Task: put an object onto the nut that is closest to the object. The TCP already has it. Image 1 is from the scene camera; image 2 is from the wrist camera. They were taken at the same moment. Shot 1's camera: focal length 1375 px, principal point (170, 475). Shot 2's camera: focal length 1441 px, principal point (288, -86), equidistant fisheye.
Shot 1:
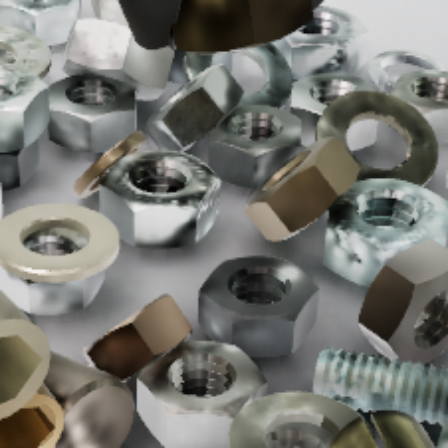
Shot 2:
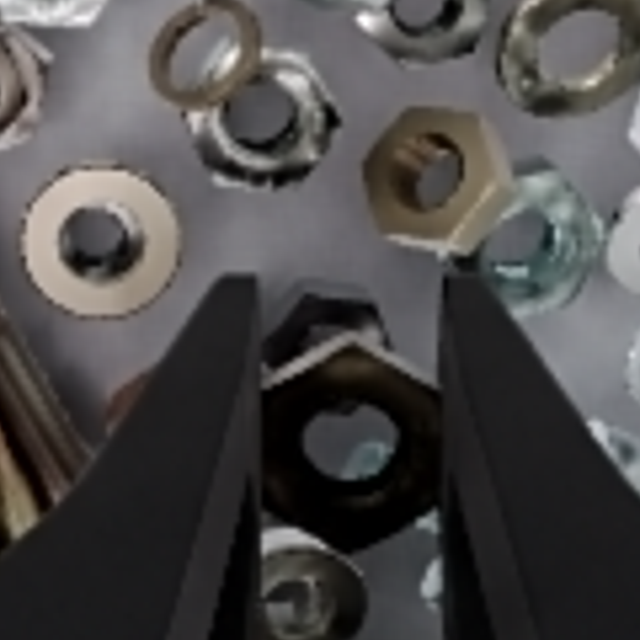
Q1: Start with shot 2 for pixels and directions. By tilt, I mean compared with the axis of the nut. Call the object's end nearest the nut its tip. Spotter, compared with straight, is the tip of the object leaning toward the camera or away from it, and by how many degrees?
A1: Away from the camera, 14°
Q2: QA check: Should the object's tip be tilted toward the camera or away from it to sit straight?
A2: The tip should be tilted 14° toward the camera.
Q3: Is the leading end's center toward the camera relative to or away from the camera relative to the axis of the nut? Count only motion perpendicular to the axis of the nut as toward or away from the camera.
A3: Toward
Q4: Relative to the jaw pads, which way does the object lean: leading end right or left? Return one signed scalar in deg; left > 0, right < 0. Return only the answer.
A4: 1
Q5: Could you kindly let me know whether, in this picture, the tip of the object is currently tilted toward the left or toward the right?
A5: The tip is tilted toward the right.
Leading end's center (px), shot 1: (236, 31)
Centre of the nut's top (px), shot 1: (259, 285)
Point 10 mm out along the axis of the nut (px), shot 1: (264, 213)
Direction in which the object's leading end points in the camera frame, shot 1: [0.17, 0.83, 0.54]
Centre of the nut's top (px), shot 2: (329, 357)
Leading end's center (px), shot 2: (349, 432)
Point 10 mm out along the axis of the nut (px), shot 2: (344, 396)
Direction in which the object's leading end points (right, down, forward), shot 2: [0.02, 0.14, 0.99]
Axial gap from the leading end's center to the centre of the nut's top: 30 mm
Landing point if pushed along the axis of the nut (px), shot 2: (302, 309)
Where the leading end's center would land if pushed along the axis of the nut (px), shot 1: (226, 262)
